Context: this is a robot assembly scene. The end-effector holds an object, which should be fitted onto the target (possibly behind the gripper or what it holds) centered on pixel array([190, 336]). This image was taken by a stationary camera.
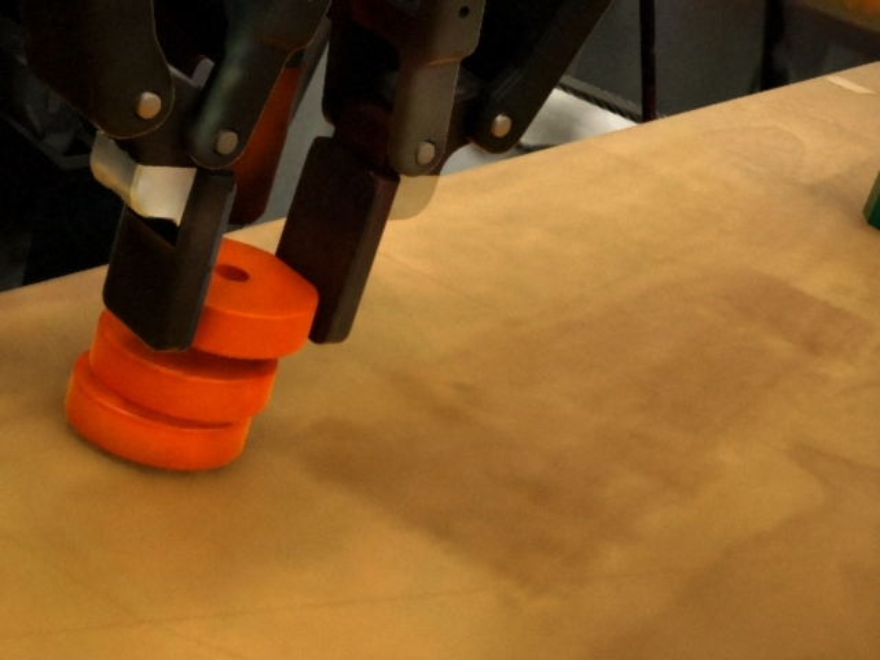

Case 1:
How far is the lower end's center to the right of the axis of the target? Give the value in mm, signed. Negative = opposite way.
3.8
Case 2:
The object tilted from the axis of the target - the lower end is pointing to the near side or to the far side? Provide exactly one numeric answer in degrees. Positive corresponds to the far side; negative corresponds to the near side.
1
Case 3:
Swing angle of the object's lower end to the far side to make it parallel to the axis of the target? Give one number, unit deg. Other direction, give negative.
-1
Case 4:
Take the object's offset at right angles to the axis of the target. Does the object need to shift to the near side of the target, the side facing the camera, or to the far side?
far
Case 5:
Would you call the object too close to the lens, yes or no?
Yes
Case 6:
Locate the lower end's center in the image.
(216, 317)
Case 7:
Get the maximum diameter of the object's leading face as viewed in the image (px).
187 px
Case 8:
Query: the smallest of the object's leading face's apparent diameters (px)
74 px
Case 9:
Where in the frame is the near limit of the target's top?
(180, 373)
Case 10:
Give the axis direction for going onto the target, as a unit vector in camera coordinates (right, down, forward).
[-0.29, 0.89, 0.36]
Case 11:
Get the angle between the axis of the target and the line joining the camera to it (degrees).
66 degrees
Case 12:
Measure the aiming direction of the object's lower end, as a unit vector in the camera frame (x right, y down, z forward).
[-0.30, 0.88, 0.37]
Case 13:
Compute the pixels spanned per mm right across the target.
5.0
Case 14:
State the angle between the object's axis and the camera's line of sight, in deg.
67 degrees
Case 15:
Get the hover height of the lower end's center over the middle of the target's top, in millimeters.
6.5 mm
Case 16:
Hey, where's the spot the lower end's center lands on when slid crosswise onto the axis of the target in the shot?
(198, 307)
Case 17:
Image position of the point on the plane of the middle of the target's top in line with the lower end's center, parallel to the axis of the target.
(208, 346)
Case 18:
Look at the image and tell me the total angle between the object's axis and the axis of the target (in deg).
1 degree
